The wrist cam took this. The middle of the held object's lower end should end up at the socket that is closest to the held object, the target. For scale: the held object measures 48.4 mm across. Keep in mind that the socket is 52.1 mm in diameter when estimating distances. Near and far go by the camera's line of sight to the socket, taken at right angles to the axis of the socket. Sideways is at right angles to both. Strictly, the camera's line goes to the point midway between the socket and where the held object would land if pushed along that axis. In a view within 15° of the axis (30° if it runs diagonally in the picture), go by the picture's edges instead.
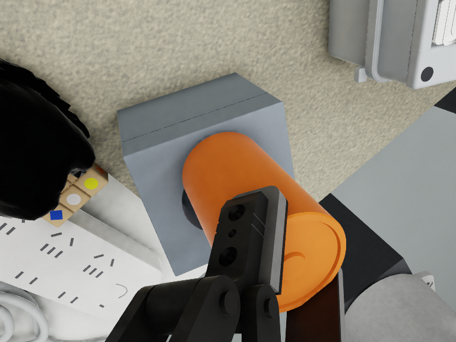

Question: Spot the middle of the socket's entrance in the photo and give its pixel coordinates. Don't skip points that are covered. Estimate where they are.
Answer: (225, 196)

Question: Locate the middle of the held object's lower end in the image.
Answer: (223, 171)

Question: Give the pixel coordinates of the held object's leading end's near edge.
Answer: (203, 138)

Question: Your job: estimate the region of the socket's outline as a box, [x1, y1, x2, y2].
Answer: [182, 156, 265, 232]

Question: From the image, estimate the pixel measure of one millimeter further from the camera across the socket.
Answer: 1.4

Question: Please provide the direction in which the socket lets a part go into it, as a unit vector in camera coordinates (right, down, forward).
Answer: [-0.31, -0.44, 0.84]

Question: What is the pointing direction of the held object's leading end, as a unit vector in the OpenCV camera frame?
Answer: [-0.33, -0.45, 0.83]

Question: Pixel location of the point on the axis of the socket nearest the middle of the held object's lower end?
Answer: (226, 198)

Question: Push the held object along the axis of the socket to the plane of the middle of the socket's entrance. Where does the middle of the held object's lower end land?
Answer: (222, 169)

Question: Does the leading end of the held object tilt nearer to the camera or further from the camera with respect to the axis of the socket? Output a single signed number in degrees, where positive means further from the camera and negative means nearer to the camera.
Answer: -0.8

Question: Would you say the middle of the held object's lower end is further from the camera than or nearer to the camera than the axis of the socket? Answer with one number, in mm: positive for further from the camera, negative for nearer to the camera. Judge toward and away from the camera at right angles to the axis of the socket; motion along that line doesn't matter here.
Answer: -16.9

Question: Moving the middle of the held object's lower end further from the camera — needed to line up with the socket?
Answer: Yes

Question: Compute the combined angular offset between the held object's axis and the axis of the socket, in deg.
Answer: 1.1°
